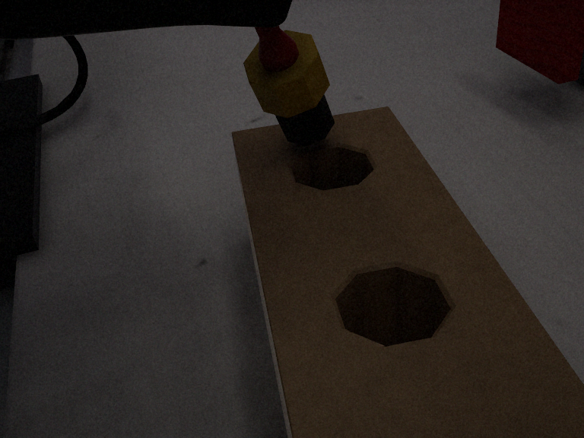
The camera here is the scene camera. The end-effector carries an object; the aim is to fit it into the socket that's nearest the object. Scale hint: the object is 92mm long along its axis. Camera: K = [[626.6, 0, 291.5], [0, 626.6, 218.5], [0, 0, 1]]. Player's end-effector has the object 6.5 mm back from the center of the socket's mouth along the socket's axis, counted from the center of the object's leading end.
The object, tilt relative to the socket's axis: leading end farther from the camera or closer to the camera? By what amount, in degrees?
farther, 21 deg
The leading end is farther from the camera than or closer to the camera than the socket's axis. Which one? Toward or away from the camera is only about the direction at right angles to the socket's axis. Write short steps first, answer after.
Leading end at (308, 125), socket at (331, 165)
Gap along the axis ≈ 6.5 mm
Pushed straight in, it lands at (310, 143)
Its miss has a component of 23.6 px farther from the camera
Scale that way ≈ 1.58 px/mm
Offset = 23.6 / 1.58 = 14.9 mm
Answer: farther
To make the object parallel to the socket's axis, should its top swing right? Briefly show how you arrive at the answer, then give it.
Leading end at (308, 125)
30 mm back along its center line: (280, 57)
If it were straight, that would be at (300, 33)
The difference has a component of 21.7 px left
At about 3.49 px/mm, that's 21.7 / 3.49 = 6.2 mm
Its top leans asin(6.2 / 30) = 12° that way, so its leading end points right
Answer: yes
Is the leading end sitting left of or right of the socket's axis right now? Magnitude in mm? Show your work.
Leading end at (308, 125), socket at (331, 165)
Gap along the axis ≈ 6.5 mm
Pushed straight in, it lands at (310, 143)
Its miss has a component of 19.3 px left
Scale that way ≈ 3.17 px/mm
Offset = 19.3 / 3.17 = 6.1 mm
Answer: left, 6.1 mm
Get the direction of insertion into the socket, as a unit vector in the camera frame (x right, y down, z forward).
[0.09, 0.81, 0.58]
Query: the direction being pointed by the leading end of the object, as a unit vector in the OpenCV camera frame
[0.29, 0.51, 0.81]
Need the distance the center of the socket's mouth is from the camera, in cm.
19.3 cm
